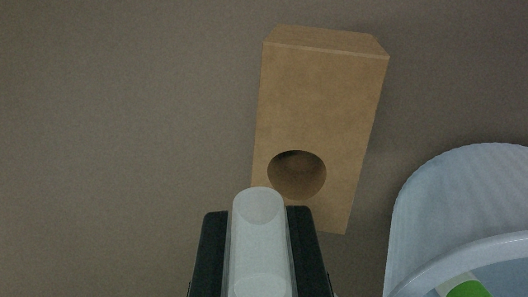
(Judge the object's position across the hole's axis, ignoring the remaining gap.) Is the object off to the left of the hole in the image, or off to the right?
It's off to the left.
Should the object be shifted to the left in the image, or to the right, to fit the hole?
It should be shifted to the right.
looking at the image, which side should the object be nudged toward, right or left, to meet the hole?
right
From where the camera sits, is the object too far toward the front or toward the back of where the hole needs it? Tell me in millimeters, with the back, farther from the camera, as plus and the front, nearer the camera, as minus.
+12.4 mm
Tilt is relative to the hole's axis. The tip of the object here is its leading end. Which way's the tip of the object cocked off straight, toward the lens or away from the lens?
Away
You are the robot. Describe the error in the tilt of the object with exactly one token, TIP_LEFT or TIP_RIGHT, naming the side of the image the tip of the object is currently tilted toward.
TIP_LEFT
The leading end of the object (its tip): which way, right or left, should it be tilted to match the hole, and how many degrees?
Right, 10°
